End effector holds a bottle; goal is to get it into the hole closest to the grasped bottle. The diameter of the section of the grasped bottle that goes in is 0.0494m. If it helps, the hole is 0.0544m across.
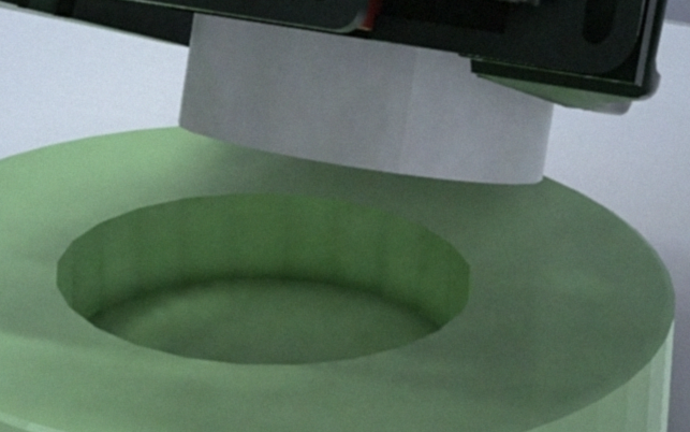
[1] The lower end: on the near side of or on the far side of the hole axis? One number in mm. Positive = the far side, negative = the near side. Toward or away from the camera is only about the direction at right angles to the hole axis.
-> 22
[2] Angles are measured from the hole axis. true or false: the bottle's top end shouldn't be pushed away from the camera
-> true
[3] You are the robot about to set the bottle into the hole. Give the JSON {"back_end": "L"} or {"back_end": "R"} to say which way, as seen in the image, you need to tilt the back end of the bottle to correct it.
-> {"back_end": "L"}
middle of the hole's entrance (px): (264, 275)
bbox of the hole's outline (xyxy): [55, 193, 473, 364]
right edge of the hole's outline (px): (474, 280)
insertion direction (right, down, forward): [-0.03, 0.91, 0.40]
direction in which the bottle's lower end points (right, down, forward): [-0.15, 0.98, 0.11]
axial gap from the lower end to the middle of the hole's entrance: 9 mm
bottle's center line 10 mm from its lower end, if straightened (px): (361, 82)
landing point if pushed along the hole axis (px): (357, 211)
